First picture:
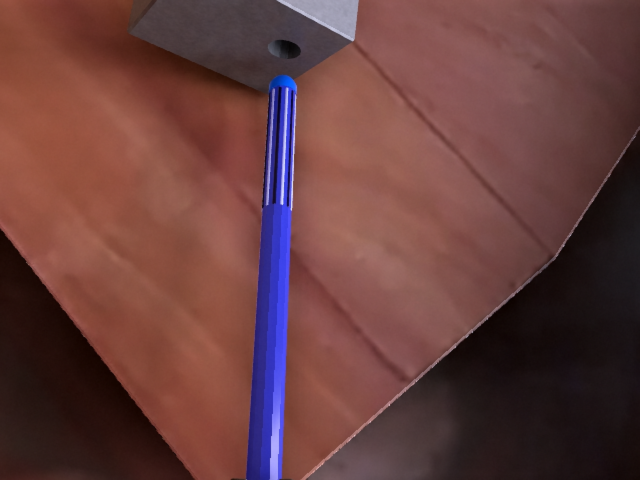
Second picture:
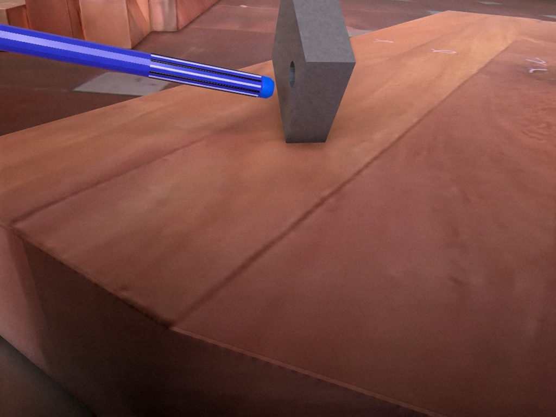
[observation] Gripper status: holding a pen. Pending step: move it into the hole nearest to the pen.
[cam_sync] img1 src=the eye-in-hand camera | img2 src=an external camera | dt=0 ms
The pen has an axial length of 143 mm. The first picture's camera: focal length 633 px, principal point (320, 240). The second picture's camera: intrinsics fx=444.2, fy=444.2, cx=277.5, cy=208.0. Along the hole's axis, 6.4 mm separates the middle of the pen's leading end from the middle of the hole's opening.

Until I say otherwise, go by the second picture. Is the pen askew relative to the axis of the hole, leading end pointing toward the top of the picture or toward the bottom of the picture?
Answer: Down

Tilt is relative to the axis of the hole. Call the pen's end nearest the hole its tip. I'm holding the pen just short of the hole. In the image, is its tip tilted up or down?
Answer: Down

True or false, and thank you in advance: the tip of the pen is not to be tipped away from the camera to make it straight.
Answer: True

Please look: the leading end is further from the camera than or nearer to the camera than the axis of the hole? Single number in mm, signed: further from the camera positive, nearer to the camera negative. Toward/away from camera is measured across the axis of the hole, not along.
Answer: 0.5

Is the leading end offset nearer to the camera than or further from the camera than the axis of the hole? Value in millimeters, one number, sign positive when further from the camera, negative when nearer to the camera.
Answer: 0.5

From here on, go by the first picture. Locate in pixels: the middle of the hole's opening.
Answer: (284, 49)

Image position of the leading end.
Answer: (283, 81)

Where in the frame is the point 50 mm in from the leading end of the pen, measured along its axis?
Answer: (274, 264)

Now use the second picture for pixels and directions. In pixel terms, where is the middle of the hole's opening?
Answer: (292, 74)

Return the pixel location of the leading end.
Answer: (271, 88)

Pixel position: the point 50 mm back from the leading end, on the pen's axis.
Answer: (100, 56)

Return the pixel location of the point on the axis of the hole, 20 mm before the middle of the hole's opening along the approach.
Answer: (227, 74)

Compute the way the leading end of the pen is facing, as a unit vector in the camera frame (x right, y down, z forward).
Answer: [0.94, 0.09, 0.34]

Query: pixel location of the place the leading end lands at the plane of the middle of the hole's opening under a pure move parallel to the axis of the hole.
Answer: (291, 88)

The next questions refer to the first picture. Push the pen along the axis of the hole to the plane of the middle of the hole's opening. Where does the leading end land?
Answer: (286, 59)

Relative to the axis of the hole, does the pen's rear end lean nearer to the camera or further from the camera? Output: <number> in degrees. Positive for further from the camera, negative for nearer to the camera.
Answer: -12
